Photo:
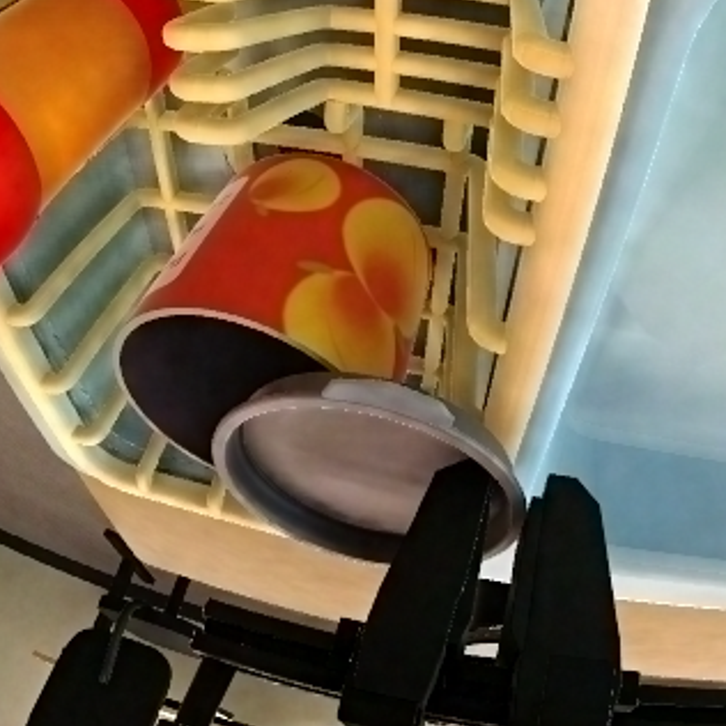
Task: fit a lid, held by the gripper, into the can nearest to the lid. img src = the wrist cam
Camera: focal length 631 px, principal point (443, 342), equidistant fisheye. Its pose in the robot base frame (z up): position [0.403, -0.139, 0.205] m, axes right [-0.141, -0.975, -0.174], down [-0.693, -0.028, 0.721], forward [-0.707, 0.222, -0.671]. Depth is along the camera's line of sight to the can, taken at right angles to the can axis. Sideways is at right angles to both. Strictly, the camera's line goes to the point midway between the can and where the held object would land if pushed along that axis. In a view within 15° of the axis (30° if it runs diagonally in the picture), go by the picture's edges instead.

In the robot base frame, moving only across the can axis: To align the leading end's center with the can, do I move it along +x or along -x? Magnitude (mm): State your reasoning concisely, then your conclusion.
Move right ≈ -29.4 mm, along [-0.48, -0.88, 0.00]
Move to the far side ≈ 3.3 mm, along [-0.88, 0.48, 0.00]
x: -29.4 × -0.48 + 3.3 × -0.88 = 11.2 mm
Answer: 11.2 mm +x
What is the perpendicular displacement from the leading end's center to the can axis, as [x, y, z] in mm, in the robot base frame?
[11.3, 27.4, 0.0]
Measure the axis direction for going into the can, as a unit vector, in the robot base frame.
[0.00, 0.00, -1.00]
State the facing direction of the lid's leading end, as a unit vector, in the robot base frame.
[-0.02, 0.02, -1.00]
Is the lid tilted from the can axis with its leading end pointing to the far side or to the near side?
far side
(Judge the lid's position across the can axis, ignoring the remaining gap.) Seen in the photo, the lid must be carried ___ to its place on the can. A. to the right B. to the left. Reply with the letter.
B
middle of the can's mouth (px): (243, 415)
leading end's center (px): (373, 466)
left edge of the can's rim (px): (119, 364)
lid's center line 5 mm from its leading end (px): (367, 486)
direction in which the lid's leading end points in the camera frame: [0.16, -0.71, 0.69]
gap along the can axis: 2.4 mm
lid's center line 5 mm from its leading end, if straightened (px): (367, 486)
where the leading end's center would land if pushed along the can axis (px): (375, 457)
